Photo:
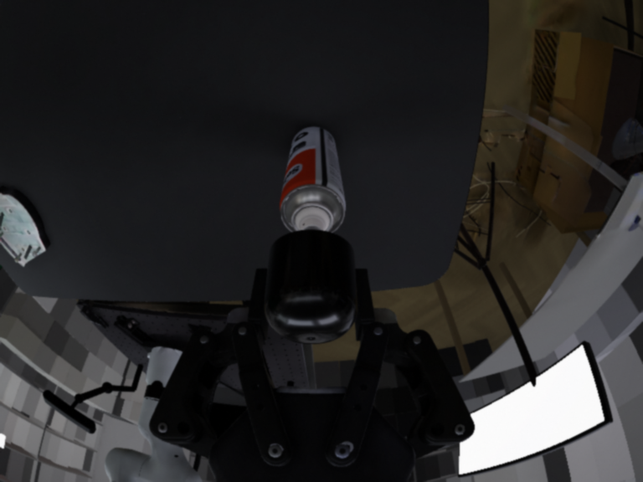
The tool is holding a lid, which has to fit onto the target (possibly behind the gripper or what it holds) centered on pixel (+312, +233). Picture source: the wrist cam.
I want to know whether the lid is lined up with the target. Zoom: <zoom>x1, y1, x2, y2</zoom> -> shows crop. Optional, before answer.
<zoom>230, 180, 400, 350</zoom>
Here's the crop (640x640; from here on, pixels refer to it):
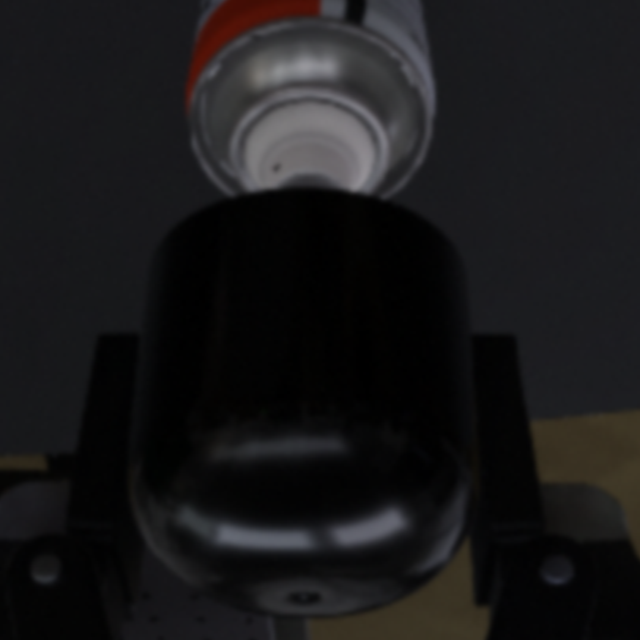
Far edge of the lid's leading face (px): [306, 372]
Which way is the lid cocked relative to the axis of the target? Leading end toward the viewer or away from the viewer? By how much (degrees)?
Toward, 11 degrees
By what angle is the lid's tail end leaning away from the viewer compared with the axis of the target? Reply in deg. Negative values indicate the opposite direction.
11
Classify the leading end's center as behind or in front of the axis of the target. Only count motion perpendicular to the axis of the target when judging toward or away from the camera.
In front
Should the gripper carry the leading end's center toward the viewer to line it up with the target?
No
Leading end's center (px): [306, 290]
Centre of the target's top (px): [309, 203]
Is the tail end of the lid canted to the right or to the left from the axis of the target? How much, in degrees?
0 degrees
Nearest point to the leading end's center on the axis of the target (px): [307, 306]
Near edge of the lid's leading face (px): [307, 185]
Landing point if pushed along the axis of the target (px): [308, 188]
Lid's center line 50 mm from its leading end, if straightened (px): [304, 552]
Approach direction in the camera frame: [-0.02, -0.65, 0.76]
